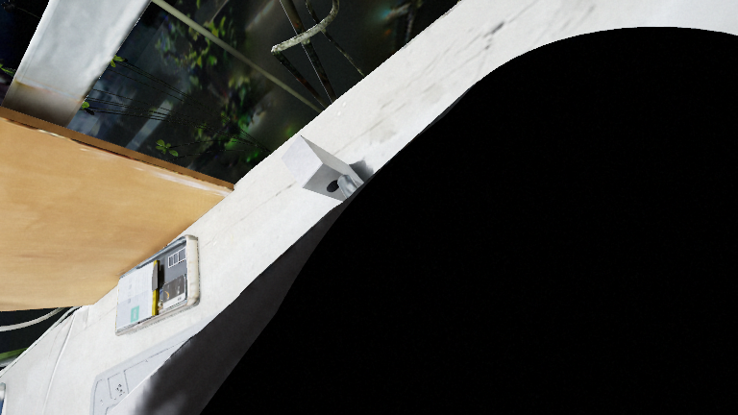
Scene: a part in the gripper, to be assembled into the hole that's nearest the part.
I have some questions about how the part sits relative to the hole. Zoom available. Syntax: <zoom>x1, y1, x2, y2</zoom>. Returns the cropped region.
<zoom>290, 100, 390, 200</zoom>
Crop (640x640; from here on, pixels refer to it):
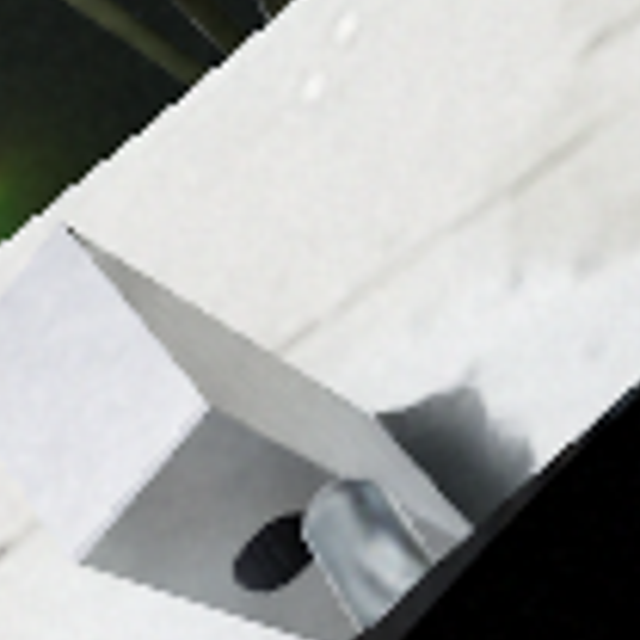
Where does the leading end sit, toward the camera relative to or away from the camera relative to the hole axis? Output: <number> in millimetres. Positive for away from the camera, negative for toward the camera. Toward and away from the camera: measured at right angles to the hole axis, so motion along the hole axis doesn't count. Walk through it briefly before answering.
Leading end at [340, 504], hole at [279, 553]
Gap along the axis ≈ 5.3 mm
Pushed straight in, it lands at [310, 468]
Its miss has a component of 47.4 px toward the camera
Scale that way ≈ 6.17 px/mm
Offset = 47.4 / 6.17 = 7.7 mm
Final answer: -7.7
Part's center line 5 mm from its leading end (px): [362, 539]
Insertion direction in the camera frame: [-0.58, -0.70, 0.43]
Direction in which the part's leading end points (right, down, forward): [-0.46, -0.71, 0.54]
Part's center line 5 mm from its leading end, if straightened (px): [369, 539]
